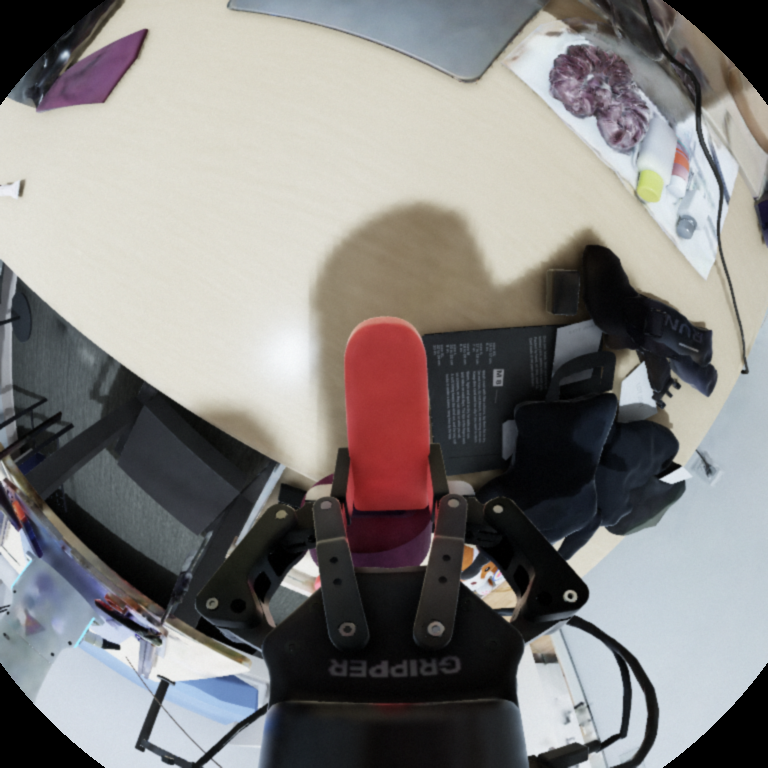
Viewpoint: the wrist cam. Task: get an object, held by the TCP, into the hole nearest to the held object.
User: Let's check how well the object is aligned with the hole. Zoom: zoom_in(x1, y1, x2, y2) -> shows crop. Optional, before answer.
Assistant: zoom_in(250, 250, 540, 540)
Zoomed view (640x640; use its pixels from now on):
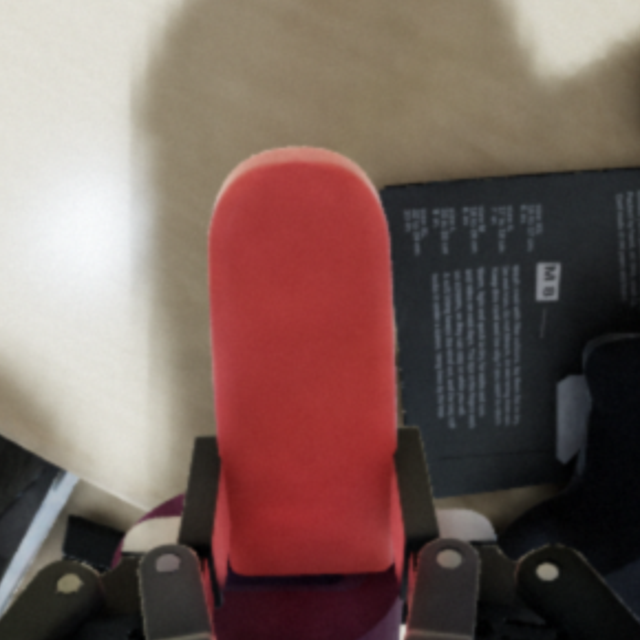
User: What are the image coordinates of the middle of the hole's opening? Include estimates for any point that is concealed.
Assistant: (256, 557)
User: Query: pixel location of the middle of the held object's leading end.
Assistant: (311, 551)
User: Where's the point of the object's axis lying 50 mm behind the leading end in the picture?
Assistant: (306, 401)
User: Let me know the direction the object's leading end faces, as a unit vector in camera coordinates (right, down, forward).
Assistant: [0.03, 0.88, 0.47]
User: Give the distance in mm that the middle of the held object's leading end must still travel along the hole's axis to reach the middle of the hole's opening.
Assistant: 1.7 mm
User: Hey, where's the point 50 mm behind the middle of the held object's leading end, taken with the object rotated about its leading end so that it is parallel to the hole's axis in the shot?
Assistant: (307, 384)
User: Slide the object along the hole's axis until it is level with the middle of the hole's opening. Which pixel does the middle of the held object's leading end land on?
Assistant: (311, 555)
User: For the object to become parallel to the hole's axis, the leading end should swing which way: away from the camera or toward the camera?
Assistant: toward
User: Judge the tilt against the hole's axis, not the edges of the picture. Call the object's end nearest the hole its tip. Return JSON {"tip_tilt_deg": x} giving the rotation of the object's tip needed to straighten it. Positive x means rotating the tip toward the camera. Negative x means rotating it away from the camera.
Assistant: {"tip_tilt_deg": 8}
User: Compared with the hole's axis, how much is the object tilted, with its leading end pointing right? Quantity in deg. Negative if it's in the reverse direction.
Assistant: 1
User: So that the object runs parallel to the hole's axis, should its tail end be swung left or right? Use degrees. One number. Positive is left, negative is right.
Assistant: -1
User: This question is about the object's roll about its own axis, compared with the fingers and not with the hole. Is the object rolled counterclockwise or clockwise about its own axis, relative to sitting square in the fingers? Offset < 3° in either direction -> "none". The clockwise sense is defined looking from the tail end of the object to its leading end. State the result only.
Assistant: none
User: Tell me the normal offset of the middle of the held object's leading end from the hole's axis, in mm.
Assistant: 14.5 mm
